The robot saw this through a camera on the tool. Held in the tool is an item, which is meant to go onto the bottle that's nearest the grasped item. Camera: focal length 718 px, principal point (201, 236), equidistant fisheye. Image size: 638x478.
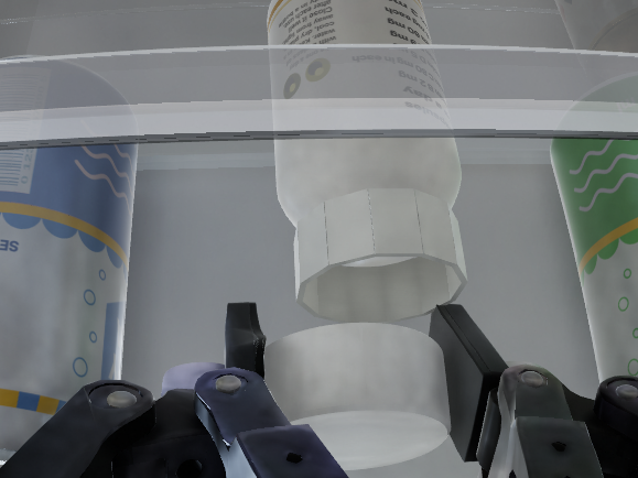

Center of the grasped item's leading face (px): (346, 366)
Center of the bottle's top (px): (381, 293)
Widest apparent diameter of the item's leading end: 193 px
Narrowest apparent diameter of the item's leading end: 79 px
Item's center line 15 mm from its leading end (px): (350, 428)
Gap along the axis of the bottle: 12.6 mm
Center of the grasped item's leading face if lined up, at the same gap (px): (386, 347)
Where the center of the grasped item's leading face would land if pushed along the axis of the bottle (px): (343, 315)
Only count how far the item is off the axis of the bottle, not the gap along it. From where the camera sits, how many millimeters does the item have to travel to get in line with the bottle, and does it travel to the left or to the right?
9.0 mm, to the right
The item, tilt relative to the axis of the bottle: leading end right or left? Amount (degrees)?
Left, 1.0 deg
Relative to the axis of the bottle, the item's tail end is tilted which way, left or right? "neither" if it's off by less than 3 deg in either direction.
neither
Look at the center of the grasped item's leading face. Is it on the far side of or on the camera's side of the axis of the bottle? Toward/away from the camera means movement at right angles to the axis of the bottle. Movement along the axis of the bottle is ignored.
Far side
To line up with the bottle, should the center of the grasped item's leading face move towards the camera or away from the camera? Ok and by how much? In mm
Towards, 11.4 mm
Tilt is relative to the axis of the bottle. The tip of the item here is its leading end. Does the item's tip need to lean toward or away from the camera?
It needs to lean toward the camera.
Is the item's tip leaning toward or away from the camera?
It's leaning away from the camera.
